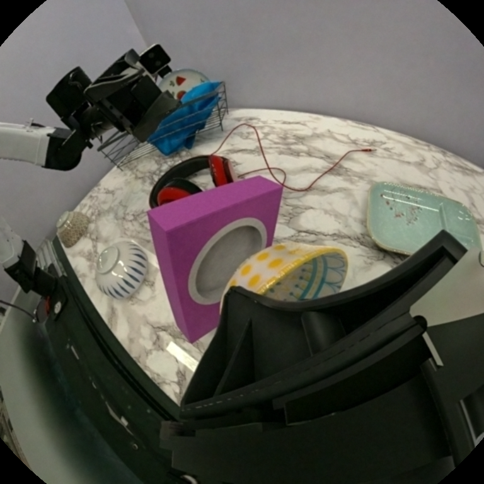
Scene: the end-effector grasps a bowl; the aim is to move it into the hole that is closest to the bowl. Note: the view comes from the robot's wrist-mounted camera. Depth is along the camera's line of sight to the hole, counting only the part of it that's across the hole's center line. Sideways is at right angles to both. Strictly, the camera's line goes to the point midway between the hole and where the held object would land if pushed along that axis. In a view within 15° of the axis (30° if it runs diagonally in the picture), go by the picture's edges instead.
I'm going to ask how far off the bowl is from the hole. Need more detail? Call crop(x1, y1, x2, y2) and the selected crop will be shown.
crop(140, 180, 310, 350)
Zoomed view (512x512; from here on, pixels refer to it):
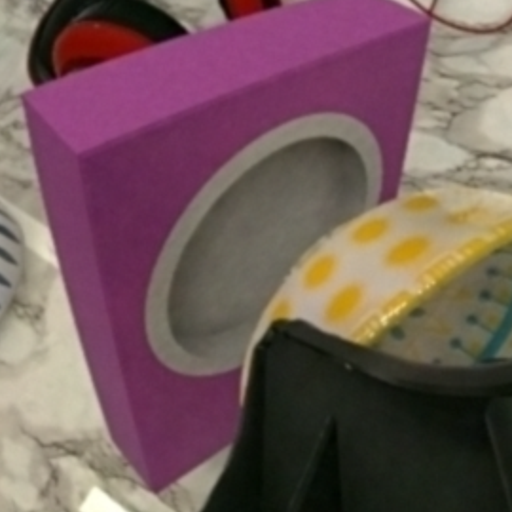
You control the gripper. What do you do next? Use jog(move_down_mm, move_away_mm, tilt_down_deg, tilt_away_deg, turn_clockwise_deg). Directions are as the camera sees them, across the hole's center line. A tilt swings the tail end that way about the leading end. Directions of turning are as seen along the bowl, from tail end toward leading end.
jog(6.6, -15.3, -8, 11, 0)
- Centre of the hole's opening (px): (276, 255)
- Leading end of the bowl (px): (350, 286)
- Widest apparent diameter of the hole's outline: 265 px
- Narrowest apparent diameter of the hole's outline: 139 px
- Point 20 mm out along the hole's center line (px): (324, 295)
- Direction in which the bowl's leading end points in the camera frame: [-0.51, -0.52, 0.69]
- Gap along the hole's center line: 17.4 mm
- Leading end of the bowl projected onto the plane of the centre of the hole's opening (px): (310, 254)
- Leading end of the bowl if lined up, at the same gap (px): (318, 289)
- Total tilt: 14°
